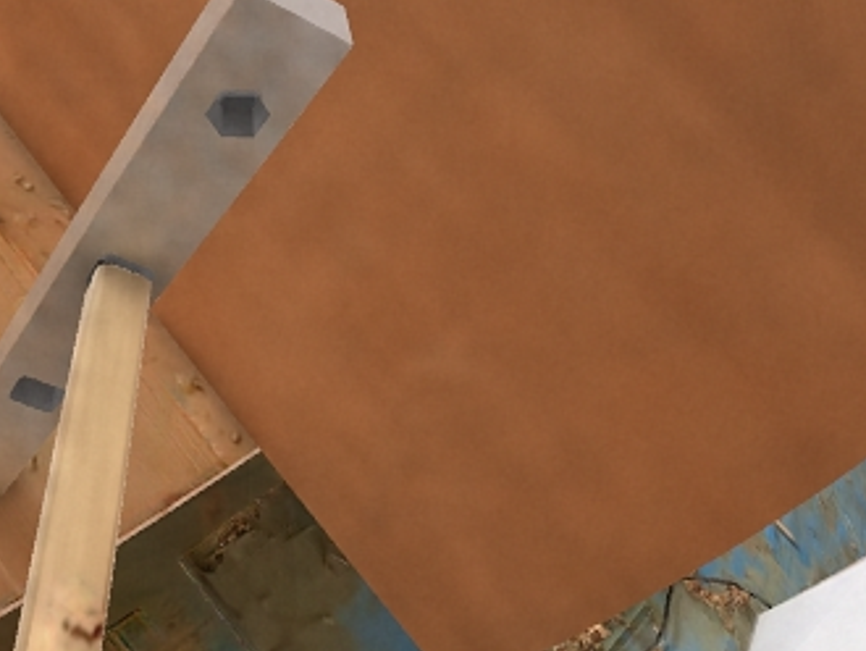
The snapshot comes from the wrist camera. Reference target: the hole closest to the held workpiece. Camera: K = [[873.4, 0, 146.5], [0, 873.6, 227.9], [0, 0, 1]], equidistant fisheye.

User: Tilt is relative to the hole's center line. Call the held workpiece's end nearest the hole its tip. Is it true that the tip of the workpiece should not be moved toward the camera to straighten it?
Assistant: No
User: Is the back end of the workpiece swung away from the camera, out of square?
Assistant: No
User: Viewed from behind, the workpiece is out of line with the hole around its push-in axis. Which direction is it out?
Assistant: Counterclockwise
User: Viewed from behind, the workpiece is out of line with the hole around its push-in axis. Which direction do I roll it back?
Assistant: Clockwise
